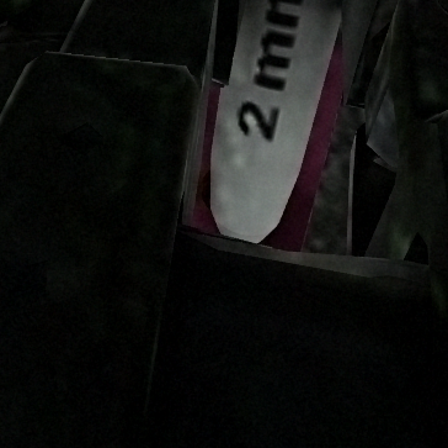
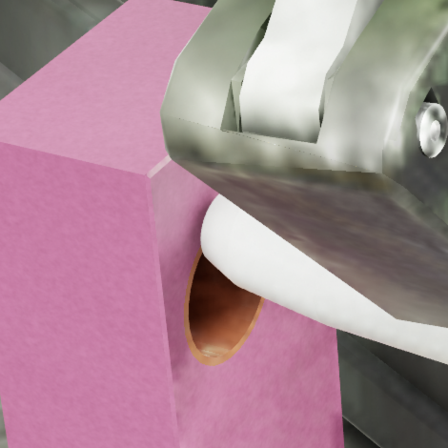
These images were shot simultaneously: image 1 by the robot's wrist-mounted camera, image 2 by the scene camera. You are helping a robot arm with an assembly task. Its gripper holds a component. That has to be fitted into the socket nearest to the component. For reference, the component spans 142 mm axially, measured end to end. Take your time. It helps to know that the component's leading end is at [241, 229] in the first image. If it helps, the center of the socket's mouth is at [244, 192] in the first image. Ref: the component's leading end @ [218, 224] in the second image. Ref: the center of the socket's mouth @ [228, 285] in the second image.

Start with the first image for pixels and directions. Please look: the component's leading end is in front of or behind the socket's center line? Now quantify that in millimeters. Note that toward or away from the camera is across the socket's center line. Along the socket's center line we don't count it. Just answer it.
In front, 12.3 mm

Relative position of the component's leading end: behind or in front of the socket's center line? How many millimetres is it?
In front, 12.3 mm

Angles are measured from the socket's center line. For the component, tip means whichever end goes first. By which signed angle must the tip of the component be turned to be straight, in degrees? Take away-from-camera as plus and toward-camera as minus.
+3°

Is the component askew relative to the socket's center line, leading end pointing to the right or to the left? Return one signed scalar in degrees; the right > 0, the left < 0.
0
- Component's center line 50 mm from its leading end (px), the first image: [278, 33]
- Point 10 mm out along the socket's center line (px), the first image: [249, 161]
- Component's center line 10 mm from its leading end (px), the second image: [280, 241]
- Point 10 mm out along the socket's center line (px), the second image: [289, 301]
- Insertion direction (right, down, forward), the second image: [-0.85, -0.23, 0.47]
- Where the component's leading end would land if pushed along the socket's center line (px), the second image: [211, 222]
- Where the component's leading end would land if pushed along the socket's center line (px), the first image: [241, 232]

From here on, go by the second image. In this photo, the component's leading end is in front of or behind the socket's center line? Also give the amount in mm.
In front, 9.3 mm

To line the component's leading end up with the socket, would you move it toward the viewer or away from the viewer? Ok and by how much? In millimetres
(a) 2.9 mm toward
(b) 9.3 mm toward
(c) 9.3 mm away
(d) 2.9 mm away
c
